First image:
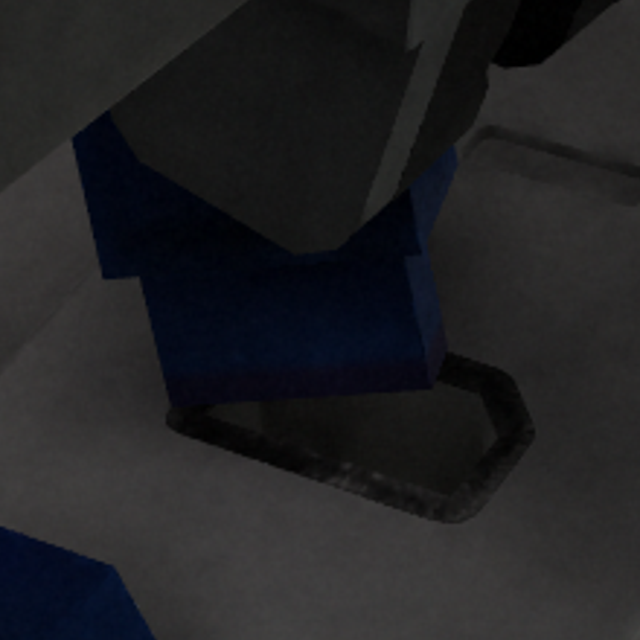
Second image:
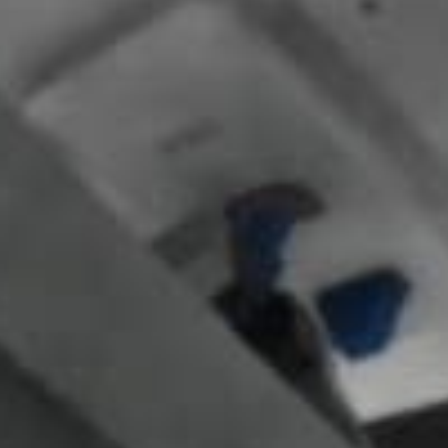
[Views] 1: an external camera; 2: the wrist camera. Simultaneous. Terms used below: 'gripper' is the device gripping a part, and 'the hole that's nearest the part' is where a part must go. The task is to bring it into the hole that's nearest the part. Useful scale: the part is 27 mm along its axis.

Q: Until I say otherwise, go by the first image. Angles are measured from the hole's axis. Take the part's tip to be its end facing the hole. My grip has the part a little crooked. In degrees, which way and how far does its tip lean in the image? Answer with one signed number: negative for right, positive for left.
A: -4°
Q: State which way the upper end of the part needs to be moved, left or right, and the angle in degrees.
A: Right, 4 degrees
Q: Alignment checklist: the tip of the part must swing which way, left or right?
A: left
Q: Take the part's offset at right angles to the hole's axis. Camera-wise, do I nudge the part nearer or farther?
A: nearer
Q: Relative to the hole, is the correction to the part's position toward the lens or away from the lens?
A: Toward the lens
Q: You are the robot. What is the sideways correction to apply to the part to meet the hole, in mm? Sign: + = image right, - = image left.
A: +2.9 mm
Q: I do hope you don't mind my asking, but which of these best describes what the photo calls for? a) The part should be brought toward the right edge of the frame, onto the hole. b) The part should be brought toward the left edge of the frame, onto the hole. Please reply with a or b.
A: a
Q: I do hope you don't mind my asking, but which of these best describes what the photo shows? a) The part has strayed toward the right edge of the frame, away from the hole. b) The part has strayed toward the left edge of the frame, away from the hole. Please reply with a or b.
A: b
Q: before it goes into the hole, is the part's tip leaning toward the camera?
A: yes
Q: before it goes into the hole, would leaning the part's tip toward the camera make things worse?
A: yes
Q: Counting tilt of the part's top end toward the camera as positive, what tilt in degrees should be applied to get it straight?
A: 14°
